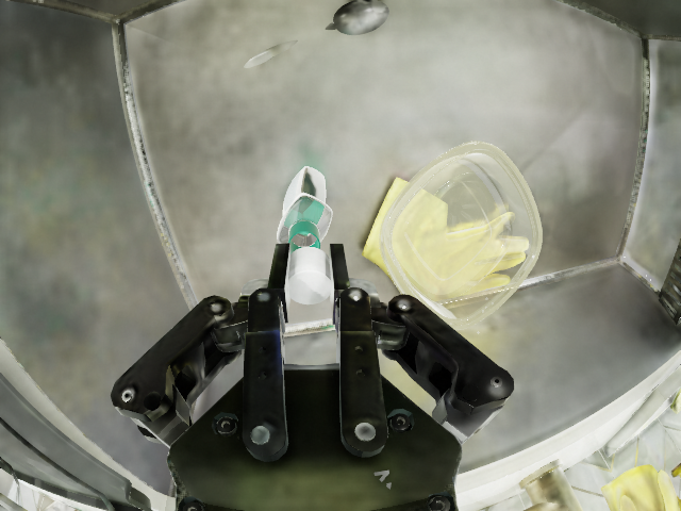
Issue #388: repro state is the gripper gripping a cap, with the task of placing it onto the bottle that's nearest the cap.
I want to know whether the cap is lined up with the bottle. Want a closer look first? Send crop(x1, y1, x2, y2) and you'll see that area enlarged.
crop(250, 200, 360, 310)
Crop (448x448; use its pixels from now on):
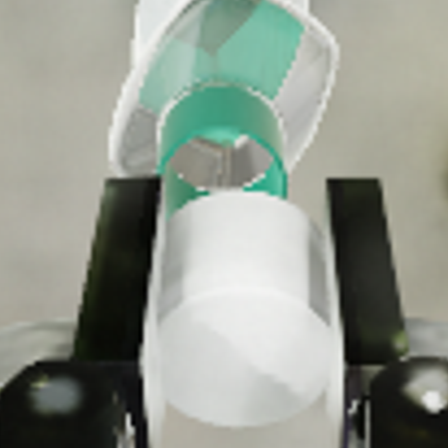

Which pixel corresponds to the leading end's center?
(239, 263)

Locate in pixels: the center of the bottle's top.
(221, 187)

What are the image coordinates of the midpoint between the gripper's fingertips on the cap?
(240, 253)

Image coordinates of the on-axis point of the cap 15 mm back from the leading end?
(241, 341)

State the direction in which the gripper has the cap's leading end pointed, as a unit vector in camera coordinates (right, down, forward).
[-0.10, -0.60, 0.79]

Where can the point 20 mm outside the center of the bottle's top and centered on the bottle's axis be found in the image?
(222, 252)

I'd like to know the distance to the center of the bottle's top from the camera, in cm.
19.0 cm

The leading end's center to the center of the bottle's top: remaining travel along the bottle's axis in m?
0.0311 m

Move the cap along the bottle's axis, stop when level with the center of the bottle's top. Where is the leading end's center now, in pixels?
(235, 158)

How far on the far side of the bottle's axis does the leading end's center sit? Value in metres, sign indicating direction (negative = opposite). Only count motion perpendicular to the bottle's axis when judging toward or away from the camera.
-0.0048

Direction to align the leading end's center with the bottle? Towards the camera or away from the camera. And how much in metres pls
away, 0.0048 m

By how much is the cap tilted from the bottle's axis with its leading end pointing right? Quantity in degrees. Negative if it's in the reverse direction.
0

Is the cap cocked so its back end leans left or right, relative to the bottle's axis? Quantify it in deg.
0 deg

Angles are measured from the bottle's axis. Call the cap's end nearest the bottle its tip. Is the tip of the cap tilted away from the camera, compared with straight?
No
